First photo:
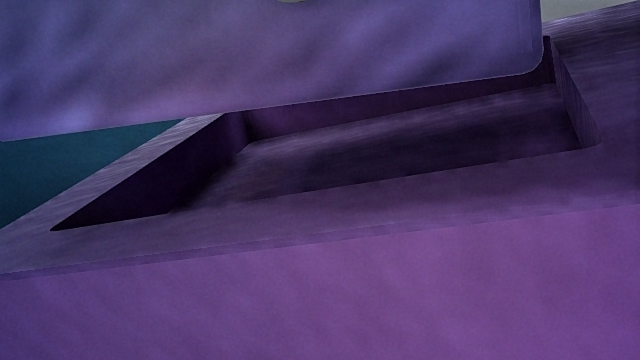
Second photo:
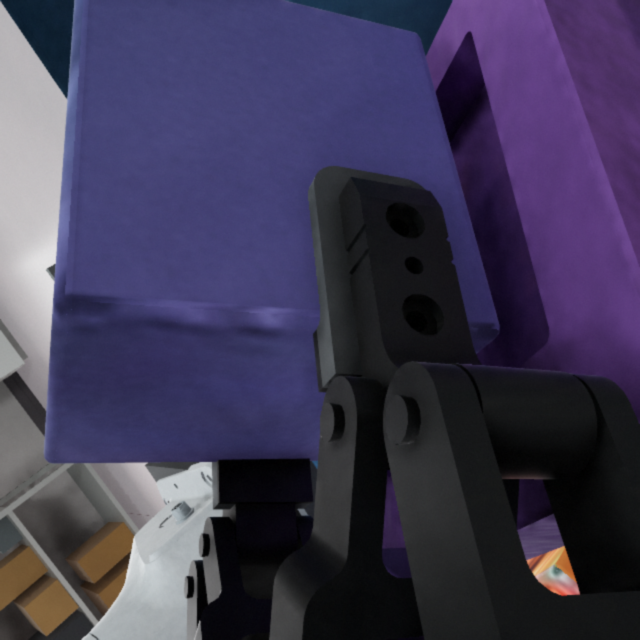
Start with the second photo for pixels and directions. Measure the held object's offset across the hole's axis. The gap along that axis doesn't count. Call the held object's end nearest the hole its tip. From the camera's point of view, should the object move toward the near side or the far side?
Toward the near side.

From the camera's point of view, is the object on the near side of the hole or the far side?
The far side.

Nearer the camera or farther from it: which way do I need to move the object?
Nearer the camera.

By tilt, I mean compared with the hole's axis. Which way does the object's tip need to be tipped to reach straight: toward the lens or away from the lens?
Toward the lens, by 6°.

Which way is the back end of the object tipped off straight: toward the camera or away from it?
The back end is tipped toward the camera.

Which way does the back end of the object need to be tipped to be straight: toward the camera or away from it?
The back end needs to be tipped away from the camera.
